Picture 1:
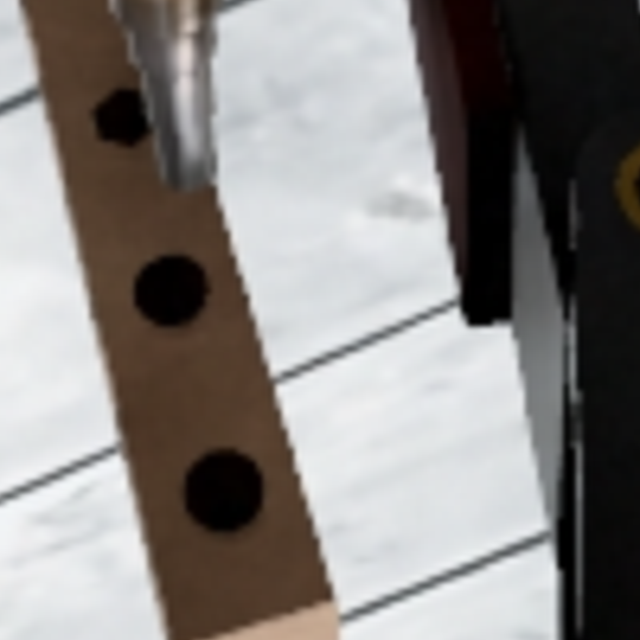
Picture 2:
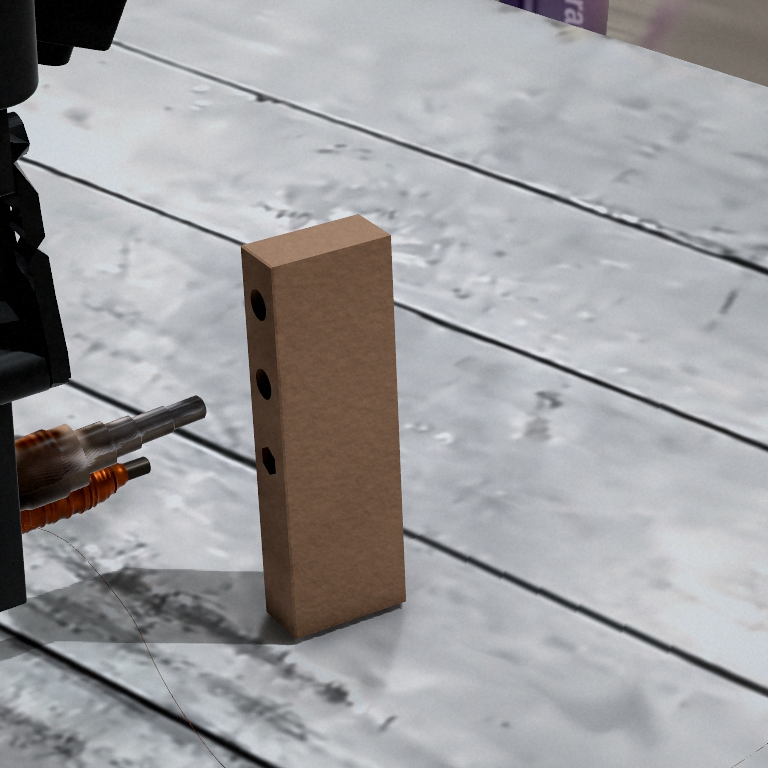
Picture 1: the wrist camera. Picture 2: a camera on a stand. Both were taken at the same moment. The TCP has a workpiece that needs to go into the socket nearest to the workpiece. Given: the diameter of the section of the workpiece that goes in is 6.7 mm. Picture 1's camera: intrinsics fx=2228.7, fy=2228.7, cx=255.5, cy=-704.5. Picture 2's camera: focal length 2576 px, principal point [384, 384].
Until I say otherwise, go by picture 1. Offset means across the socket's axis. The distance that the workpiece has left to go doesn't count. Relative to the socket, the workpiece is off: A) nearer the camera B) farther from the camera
B
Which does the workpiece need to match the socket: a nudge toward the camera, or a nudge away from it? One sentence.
It needs a nudge toward the camera.
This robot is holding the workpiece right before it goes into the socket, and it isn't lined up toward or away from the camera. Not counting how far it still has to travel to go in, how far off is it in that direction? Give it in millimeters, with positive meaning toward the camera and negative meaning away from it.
-3 mm
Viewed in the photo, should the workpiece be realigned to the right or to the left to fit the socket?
Left
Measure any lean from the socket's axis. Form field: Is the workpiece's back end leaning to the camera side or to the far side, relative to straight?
The back end leans 6° to the far side.
